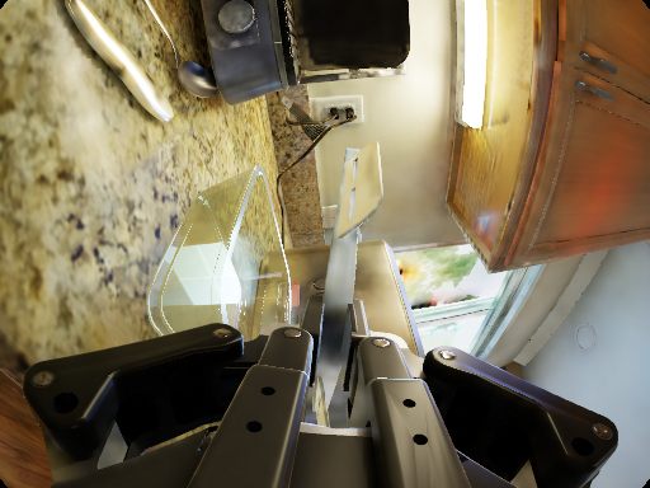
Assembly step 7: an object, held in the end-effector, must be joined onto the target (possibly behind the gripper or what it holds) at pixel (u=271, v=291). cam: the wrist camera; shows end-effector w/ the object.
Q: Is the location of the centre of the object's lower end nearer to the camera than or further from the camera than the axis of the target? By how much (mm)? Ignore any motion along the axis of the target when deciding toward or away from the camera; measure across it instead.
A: Unclear from this view: probably between 5 mm nearer and 14 mm further. A closer look or another angle would help.
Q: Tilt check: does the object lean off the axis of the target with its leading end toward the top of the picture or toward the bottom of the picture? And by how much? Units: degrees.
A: Up, 13°
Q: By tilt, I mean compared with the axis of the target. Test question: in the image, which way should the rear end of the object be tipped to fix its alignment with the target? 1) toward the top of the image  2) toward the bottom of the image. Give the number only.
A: 1
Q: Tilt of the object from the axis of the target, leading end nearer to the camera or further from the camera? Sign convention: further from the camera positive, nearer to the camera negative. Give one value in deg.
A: 0
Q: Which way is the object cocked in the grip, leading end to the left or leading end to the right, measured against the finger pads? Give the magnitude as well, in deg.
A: Left, 88°
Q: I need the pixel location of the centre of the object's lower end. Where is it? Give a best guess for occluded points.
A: [329, 284]
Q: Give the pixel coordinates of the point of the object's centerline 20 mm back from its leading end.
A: [354, 288]
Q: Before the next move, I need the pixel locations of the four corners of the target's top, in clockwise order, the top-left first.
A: [261, 152], [291, 282], [289, 419], [208, 317]
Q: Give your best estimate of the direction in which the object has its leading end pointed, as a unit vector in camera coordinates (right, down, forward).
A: [-0.99, -0.12, 0.05]
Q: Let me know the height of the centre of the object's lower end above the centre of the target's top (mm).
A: 47 mm
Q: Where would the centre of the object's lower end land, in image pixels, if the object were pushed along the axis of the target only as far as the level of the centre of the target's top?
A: [271, 290]
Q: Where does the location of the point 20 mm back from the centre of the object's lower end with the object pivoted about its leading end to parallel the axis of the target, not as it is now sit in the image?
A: [354, 282]
